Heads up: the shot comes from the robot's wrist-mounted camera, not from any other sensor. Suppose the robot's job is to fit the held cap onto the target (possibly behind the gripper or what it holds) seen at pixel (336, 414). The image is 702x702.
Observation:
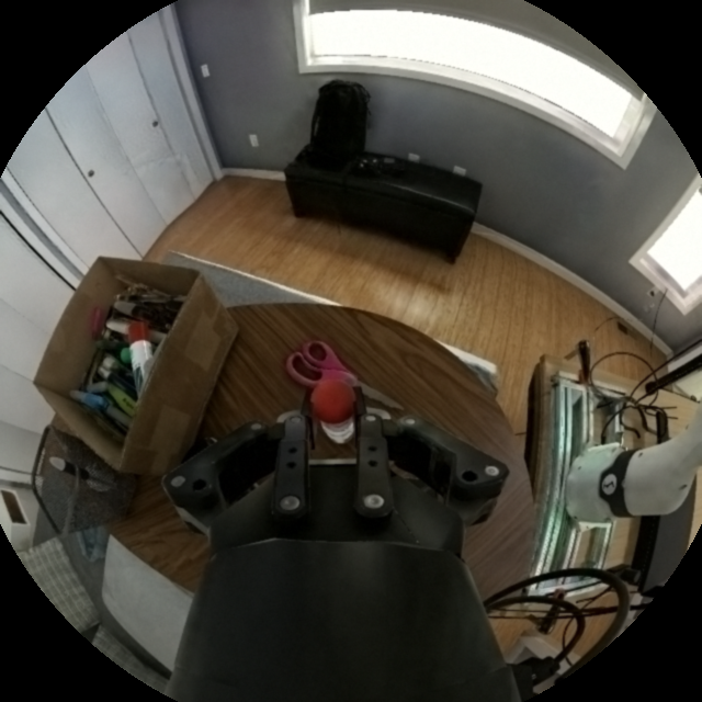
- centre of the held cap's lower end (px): (334, 406)
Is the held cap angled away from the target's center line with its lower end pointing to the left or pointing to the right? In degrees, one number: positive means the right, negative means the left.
-1
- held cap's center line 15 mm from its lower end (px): (334, 403)
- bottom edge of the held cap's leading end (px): (334, 425)
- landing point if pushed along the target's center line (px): (335, 408)
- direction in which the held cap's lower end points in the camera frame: [-0.03, 0.31, 0.95]
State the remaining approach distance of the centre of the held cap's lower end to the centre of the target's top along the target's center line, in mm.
Can't tell exactly when looking along the axis: probably 0 to 12 mm. A look from the side would settle it.
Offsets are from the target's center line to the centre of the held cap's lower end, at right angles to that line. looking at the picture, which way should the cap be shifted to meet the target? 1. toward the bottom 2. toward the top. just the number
1
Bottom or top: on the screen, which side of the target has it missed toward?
top
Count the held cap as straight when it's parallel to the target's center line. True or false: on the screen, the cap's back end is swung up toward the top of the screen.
False
